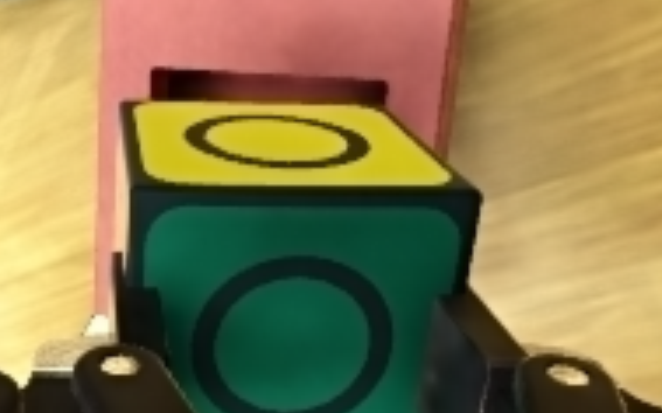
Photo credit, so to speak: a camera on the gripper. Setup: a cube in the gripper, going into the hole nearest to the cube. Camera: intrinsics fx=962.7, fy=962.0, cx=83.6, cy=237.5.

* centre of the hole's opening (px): (257, 188)
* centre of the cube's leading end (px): (241, 223)
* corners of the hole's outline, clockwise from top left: (150, 67), (389, 80), (364, 310), (141, 282)
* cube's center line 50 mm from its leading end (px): (285, 332)
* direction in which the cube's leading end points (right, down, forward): [0.01, -0.37, 0.93]

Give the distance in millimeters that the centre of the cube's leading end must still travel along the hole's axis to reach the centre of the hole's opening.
Unclear when looking along the axis: probably 21 to 45 mm. A side view would settle it.
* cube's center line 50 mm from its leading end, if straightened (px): (194, 298)
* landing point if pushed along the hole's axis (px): (260, 193)

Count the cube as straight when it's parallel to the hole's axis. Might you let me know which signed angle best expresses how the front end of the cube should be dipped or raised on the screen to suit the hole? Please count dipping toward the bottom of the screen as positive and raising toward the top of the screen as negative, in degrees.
+5.9°

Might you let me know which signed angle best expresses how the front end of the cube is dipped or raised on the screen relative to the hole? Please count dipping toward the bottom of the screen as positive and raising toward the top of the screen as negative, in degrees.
-5.9°

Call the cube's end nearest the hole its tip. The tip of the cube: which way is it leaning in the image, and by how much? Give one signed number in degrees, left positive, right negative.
17.2°
